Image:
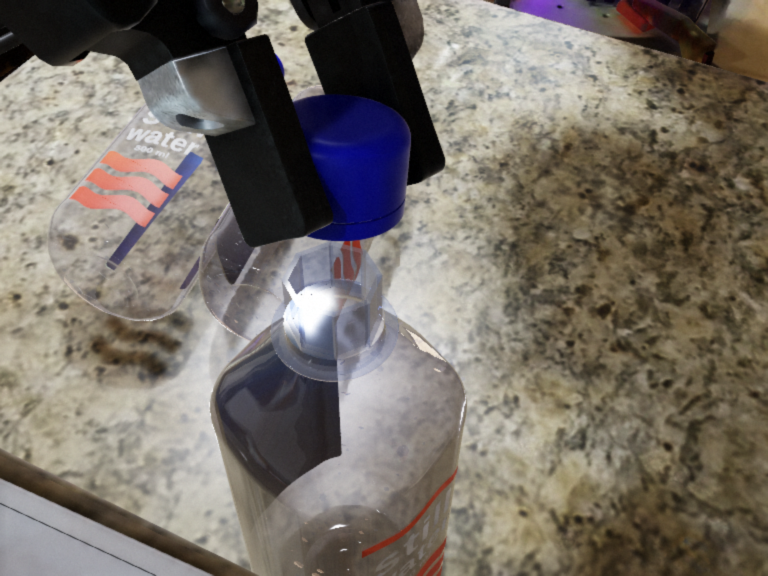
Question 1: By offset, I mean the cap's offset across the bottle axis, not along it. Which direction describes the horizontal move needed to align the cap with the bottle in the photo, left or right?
Left

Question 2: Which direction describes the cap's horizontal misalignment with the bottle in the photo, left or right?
Right

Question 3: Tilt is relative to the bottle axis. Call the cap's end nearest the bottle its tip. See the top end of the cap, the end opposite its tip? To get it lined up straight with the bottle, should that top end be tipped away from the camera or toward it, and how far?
Toward the camera, 14 degrees.

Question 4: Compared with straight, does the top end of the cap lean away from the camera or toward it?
away

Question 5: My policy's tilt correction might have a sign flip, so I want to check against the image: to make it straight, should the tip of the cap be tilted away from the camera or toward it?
The tip should be tilted away from the camera.

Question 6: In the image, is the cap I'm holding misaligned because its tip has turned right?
No

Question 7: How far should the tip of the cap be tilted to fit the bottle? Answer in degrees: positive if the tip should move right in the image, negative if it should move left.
+4°

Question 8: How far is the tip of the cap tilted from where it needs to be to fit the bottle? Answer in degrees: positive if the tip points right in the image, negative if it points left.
-4°

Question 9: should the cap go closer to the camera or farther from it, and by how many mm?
farther from the camera, 1 mm

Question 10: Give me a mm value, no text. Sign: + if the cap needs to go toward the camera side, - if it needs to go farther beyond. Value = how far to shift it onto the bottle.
-1

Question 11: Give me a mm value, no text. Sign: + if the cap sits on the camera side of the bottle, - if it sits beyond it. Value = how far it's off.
1
